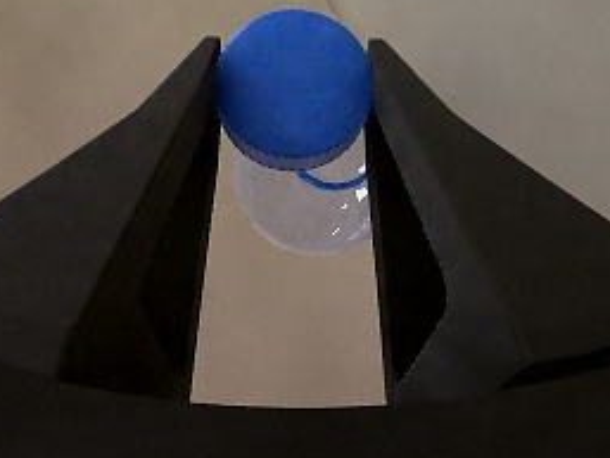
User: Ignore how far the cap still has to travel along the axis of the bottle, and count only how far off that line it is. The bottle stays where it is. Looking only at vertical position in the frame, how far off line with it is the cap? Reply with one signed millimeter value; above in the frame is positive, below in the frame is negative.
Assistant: -4 mm
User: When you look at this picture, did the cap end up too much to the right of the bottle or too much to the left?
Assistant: left
